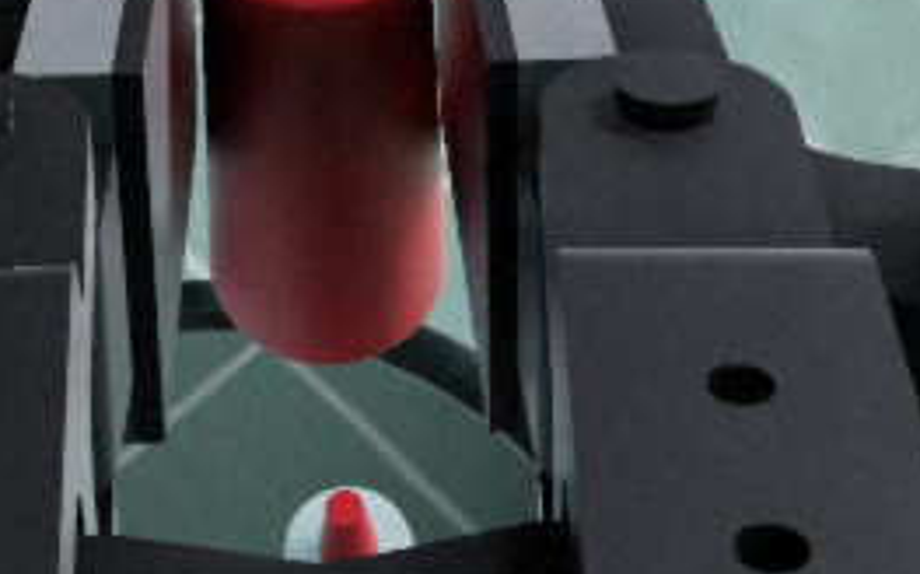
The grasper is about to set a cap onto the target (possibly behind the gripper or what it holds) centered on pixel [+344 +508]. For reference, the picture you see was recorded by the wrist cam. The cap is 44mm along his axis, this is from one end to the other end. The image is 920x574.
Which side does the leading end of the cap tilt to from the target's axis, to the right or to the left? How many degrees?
1.3 degrees left
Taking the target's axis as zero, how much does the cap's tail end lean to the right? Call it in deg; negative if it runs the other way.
1.3
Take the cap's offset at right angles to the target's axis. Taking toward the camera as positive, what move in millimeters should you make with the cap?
8.3 mm
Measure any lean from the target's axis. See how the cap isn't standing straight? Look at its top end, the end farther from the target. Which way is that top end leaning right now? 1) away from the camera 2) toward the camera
2
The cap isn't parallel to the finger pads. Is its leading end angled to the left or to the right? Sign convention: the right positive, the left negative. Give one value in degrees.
0.2
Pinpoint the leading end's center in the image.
[327, 255]
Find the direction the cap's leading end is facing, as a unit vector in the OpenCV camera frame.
[0.02, 0.60, 0.80]
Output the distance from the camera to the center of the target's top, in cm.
19.9 cm
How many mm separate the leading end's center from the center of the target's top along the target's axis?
23.9 mm
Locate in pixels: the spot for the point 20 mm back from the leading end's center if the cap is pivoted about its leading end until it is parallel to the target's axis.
[313, 100]
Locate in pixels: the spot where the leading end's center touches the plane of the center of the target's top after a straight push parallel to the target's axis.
[342, 409]
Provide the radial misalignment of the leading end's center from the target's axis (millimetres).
8.3
